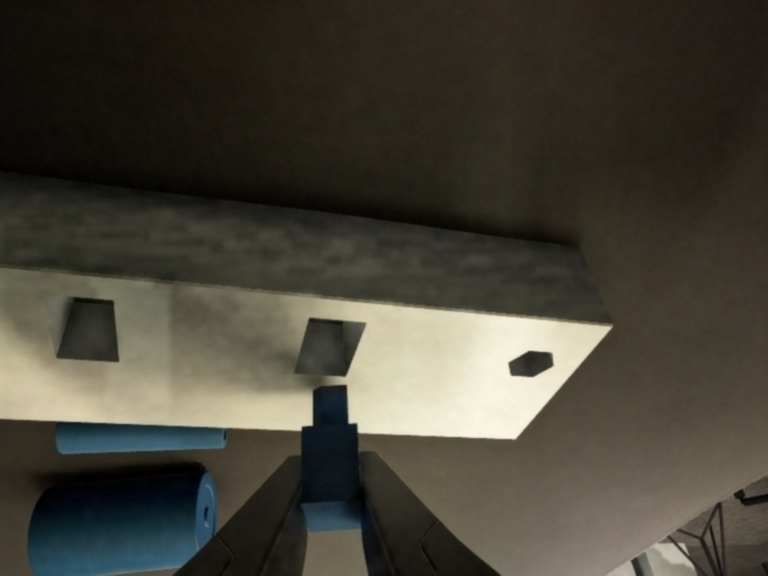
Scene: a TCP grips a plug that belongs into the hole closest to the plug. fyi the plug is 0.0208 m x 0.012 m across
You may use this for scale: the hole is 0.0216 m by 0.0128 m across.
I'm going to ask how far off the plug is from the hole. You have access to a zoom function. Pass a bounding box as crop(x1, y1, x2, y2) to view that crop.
crop(180, 256, 500, 576)
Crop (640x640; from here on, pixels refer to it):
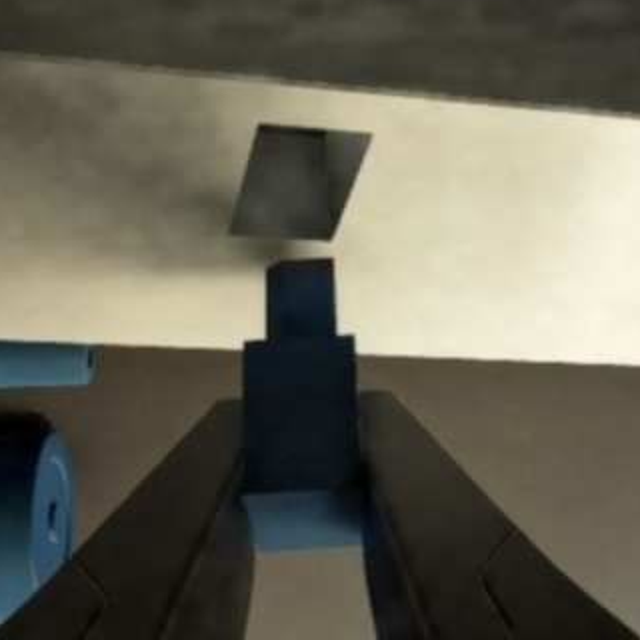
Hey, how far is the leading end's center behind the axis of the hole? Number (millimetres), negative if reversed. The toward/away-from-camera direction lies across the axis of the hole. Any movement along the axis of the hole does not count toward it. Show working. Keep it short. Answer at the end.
Leading end at (303, 291), hole at (297, 186)
Gap along the axis ≈ 6.2 mm
Pushed straight in, it lands at (301, 247)
Its miss has a component of 60.9 px away from the viewer
Scale that way ≈ 4.77 px/mm
Offset = 60.9 / 4.77 = 12.8 mm
=> 12.8
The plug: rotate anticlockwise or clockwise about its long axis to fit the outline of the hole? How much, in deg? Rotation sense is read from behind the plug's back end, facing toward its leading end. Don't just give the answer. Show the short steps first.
Across its leading end, its midline runs from (269, 293) to (336, 289)
Matched to the hole, that would run from (270, 289) to (335, 293)
So it's rolled about 15° anticlockwise
=> 15° clockwise
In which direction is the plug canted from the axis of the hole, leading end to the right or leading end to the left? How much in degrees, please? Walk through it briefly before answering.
Leading end at (303, 291)
20 mm back along its center line: (306, 458)
If it were straight, that would be at (310, 452)
The difference has a component of 4.7 px to the left
At about 9.23 px/mm, that's 4.7 / 9.23 = 0.5 mm
Its back end leans asin(0.5 / 20) = 1° that way, so its leading end points to the right
=> 1° right
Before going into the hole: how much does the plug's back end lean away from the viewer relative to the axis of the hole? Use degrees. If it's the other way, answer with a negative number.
5
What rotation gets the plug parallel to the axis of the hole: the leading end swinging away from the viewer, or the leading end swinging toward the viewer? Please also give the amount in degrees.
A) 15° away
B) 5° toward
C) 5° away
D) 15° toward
C
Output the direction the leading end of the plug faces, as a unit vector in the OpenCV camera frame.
[-0.07, -0.80, 0.59]
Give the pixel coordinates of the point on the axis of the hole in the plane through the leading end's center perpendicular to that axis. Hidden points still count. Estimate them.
(299, 231)
